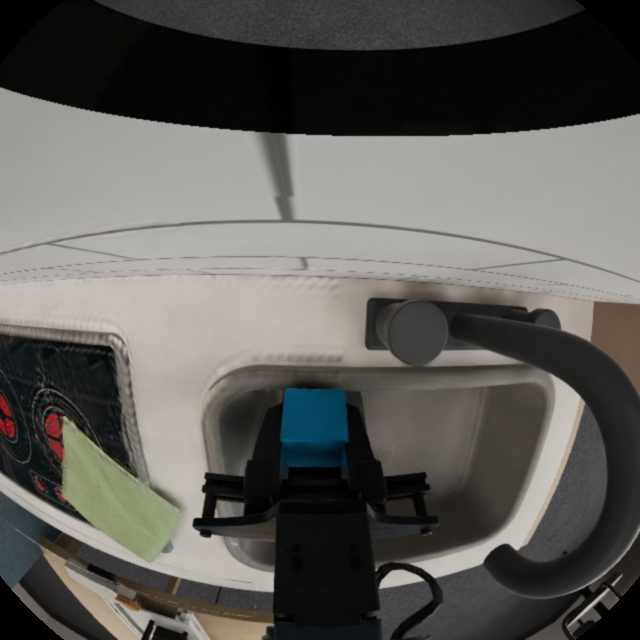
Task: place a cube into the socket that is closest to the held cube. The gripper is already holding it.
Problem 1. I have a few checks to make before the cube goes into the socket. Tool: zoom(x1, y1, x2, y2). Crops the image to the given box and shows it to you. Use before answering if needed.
zoom(240, 370, 390, 520)
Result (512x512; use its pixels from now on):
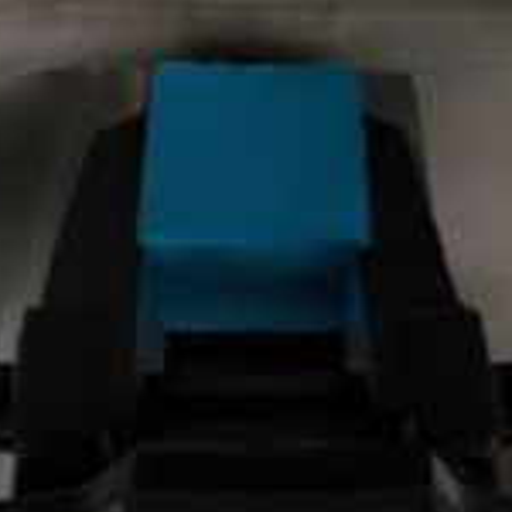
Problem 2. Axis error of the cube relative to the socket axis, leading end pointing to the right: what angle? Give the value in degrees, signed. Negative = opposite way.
0
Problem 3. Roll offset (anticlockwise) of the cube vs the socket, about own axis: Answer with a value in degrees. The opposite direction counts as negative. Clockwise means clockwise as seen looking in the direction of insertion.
+1
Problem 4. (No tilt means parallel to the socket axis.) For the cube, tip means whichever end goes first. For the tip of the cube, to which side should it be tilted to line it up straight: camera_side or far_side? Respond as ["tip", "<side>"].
["tip", "camera_side"]
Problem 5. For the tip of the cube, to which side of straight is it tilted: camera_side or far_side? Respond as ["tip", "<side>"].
["tip", "far_side"]
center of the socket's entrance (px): (289, 271)
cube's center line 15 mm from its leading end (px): (254, 202)
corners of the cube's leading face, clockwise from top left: (161, 164), (340, 170), (348, 336), (148, 330)
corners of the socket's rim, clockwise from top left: (192, 184), (384, 192), (399, 363), (179, 356)
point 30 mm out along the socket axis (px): (307, 162)
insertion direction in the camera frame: [-0.08, 0.85, 0.53]
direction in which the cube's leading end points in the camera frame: [-0.06, 0.79, 0.61]
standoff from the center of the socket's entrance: 6.4 mm
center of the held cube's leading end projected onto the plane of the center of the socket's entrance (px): (247, 268)
